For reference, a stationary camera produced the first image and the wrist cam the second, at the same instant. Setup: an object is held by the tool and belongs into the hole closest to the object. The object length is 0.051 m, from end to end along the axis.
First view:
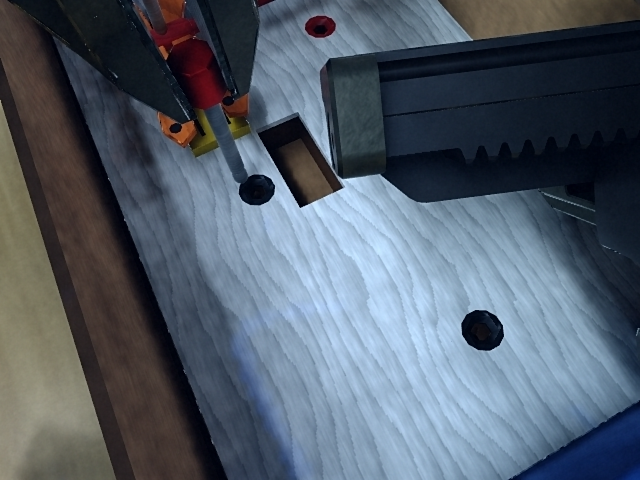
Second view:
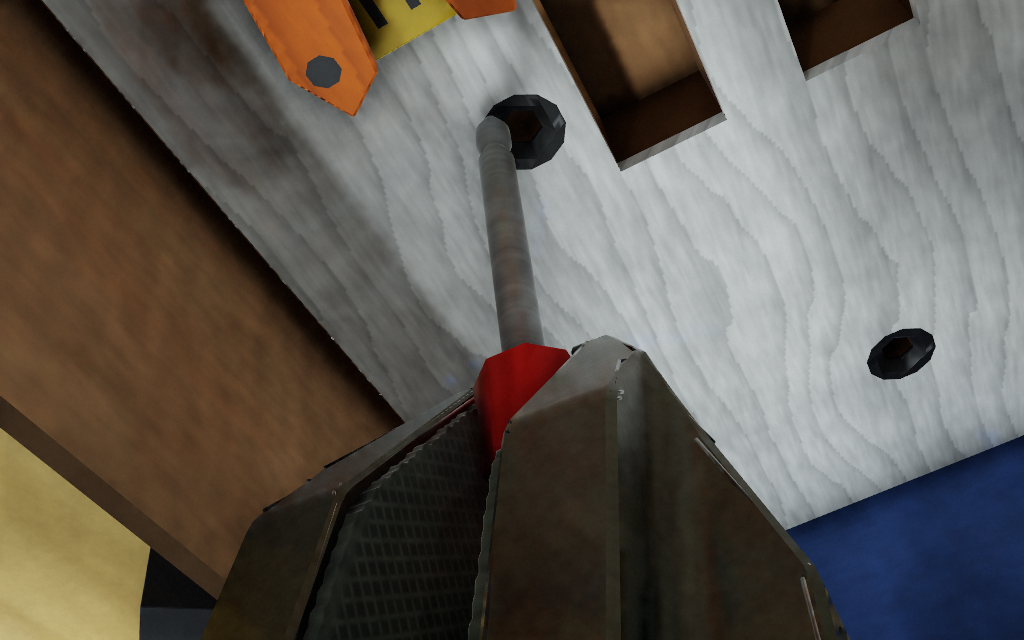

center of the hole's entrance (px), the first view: (256, 189)
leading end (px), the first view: (242, 181)
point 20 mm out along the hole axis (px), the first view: (245, 147)
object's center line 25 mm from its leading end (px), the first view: (222, 131)
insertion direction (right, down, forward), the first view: [0.03, 0.43, 0.90]
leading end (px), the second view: (490, 120)
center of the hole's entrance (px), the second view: (523, 132)
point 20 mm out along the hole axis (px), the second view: (548, 230)
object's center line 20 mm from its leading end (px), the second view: (506, 231)
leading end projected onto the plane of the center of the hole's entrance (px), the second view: (489, 117)
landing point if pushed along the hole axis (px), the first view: (243, 182)
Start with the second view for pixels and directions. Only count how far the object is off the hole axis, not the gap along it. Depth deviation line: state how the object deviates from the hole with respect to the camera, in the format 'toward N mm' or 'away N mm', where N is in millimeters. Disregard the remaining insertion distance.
toward 3.1 mm
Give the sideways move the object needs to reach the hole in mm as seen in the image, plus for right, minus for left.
+3.4 mm
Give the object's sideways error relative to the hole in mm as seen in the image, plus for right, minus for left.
-3.4 mm
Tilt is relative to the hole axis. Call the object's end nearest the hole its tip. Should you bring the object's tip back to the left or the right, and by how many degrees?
The left, 2°
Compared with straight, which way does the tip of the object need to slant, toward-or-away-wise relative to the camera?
Away from the camera
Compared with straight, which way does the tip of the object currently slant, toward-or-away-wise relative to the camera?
Toward the camera
